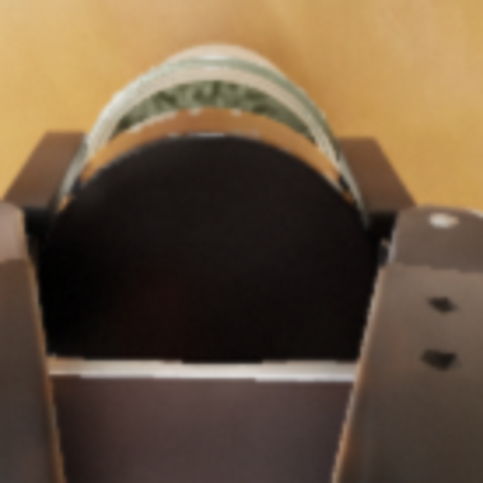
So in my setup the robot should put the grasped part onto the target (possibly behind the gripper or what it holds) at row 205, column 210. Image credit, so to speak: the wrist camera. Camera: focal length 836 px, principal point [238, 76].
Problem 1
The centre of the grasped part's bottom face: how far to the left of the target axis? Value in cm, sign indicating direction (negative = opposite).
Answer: -0.01

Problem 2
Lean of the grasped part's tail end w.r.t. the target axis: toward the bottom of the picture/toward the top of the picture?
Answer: down

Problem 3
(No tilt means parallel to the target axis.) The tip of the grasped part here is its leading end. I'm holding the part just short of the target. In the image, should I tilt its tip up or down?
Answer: Down

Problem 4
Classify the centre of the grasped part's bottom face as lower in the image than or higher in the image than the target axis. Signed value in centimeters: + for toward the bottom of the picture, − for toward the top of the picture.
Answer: 0.63

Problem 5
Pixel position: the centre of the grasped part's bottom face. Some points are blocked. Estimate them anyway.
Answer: [210, 257]

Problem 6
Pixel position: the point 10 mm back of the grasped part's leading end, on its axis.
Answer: [208, 290]

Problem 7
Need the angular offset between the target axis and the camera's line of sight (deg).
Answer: 13

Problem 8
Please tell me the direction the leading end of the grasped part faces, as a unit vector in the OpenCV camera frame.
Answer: [0.00, -0.23, 0.97]

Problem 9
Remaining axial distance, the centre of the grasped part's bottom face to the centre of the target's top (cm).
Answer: Can't tell exactly from nearly end-on: roughly 0.30 to 1.70 cm. A look from the side would help.

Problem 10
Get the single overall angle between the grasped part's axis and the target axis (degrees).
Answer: 9
